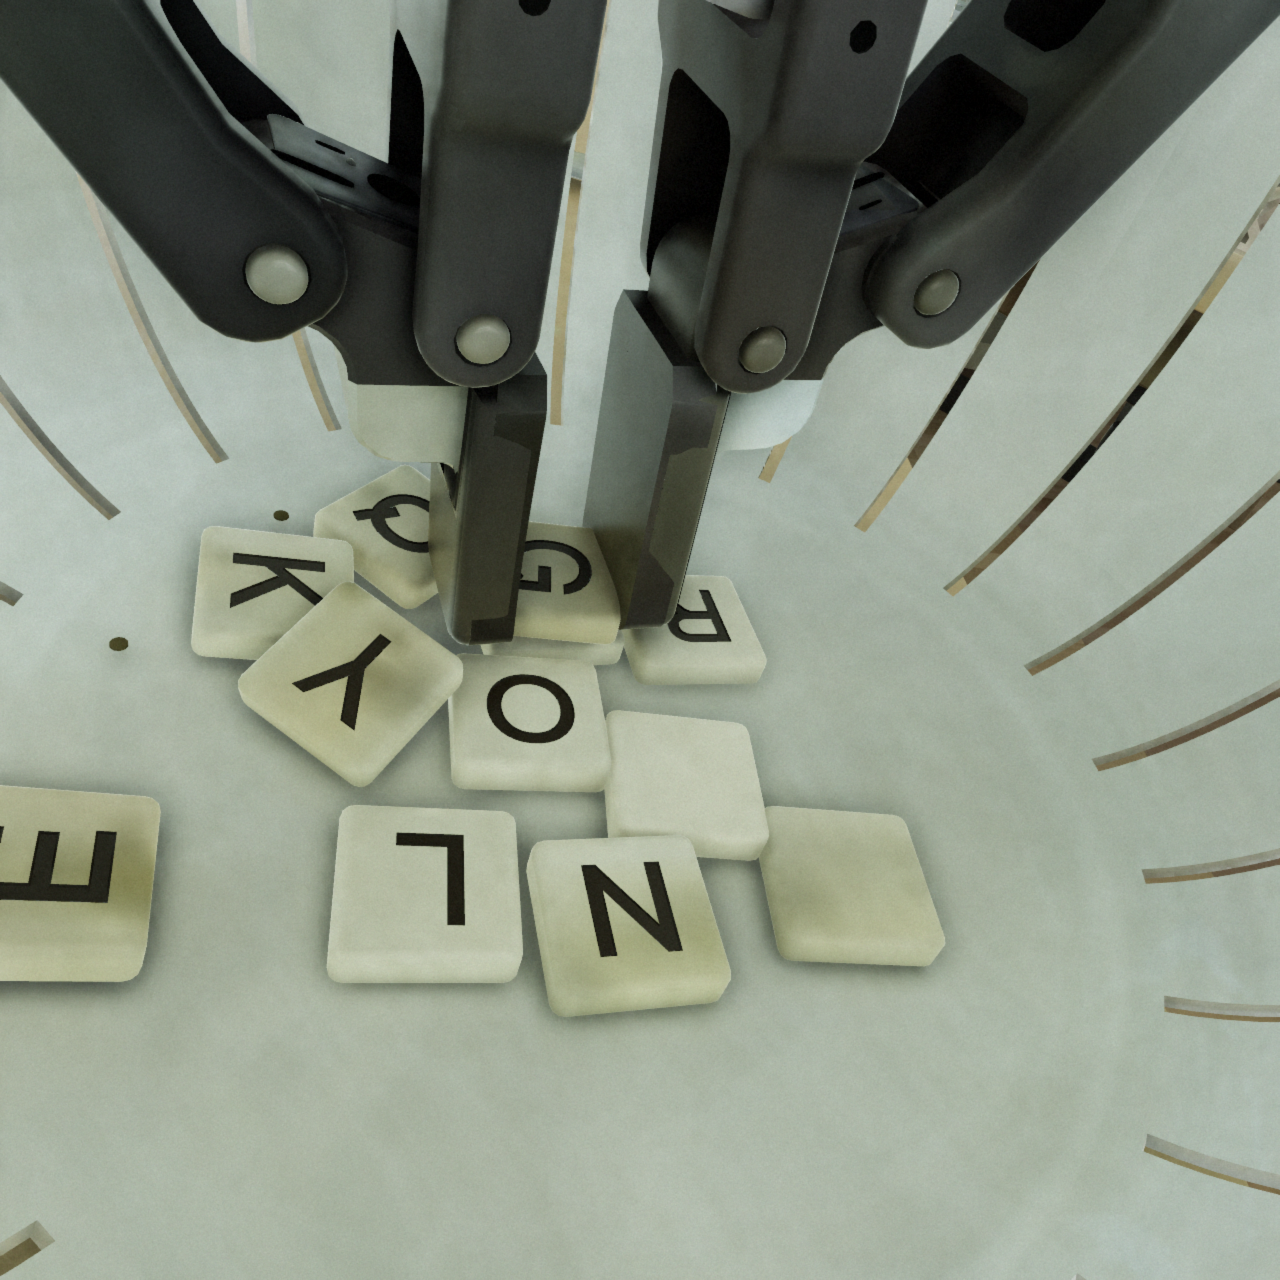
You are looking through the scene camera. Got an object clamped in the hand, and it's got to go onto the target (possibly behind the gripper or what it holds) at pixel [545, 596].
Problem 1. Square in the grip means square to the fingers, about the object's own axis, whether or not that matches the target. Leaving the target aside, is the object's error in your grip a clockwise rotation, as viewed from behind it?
Yes

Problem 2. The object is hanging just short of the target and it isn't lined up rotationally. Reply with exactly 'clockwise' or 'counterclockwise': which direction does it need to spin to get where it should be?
counterclockwise

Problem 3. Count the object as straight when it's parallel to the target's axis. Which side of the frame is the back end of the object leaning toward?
Left

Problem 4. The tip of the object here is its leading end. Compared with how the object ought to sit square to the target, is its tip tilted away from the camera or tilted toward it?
Away from the camera

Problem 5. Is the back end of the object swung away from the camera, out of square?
No
